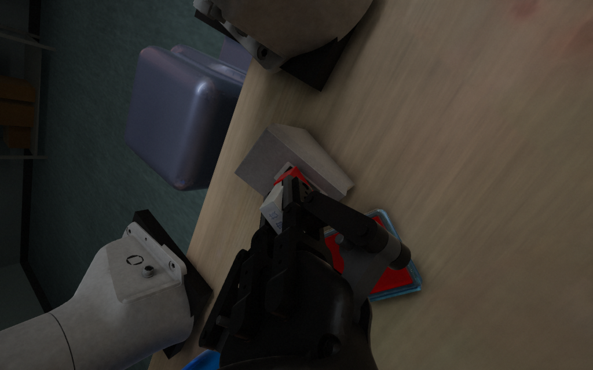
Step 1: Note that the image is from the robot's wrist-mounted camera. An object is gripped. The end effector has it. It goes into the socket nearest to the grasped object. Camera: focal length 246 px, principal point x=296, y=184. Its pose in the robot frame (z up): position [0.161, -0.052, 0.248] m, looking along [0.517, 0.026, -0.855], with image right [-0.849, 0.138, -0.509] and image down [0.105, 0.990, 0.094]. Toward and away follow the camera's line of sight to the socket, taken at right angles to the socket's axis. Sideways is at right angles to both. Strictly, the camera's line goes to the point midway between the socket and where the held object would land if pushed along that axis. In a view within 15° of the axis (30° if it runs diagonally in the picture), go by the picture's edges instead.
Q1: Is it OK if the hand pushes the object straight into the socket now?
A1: Not yet. Swing the object's rear end 8° away from the camera, pivoting on its leading end. Turn it 16° counterclockwise, as seen from its rear end. Shift the object 2 mm away from the camera. Then push it straight in.

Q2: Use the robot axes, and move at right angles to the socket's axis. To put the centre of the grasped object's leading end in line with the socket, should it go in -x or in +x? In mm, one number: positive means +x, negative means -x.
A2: 1

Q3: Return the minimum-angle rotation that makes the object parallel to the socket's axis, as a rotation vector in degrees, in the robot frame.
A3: [-6, 5, -3]

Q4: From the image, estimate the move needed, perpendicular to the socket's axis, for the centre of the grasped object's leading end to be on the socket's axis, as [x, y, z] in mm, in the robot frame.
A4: [1.5, 1.3, -0.3]

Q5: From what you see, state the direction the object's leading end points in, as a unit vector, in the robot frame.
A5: [0.24, -0.31, -0.92]
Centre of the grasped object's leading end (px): x=299, y=187
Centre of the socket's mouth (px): x=300, y=186
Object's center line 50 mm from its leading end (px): x=285, y=213
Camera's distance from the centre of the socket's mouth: 22.8 cm
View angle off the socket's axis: 33°
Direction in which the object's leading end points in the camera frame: [0.22, -0.37, 0.90]
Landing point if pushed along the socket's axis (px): x=301, y=184
